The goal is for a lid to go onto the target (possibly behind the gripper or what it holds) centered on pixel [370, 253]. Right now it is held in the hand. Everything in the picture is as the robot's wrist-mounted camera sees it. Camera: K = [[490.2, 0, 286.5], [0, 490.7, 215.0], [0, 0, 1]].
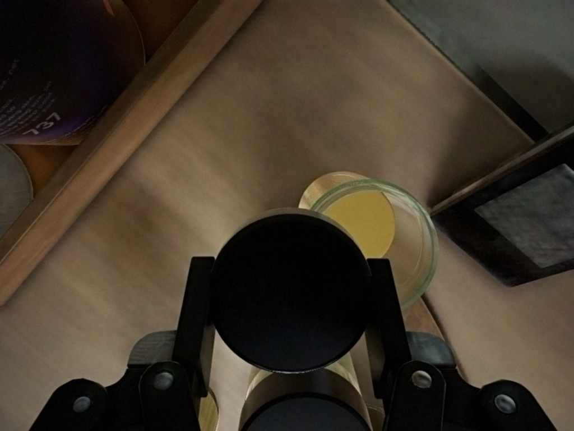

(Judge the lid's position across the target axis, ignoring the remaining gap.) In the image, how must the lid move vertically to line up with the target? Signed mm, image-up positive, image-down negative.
+9.5 mm

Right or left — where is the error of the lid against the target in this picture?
Left

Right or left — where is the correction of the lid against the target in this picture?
Right
